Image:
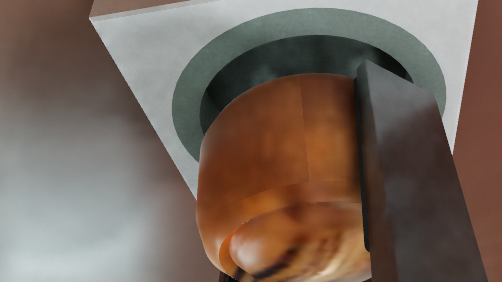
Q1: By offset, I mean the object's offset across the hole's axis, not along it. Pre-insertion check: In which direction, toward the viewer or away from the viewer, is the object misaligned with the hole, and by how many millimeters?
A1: Away from the viewer, 5.3 mm

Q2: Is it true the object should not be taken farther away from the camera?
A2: Yes

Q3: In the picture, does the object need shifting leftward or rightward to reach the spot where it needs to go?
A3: It needs shifting rightward.

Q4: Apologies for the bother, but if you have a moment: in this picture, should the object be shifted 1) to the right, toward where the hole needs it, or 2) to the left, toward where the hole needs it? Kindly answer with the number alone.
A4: 1

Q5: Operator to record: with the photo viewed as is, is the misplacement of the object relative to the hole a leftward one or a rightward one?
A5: Leftward
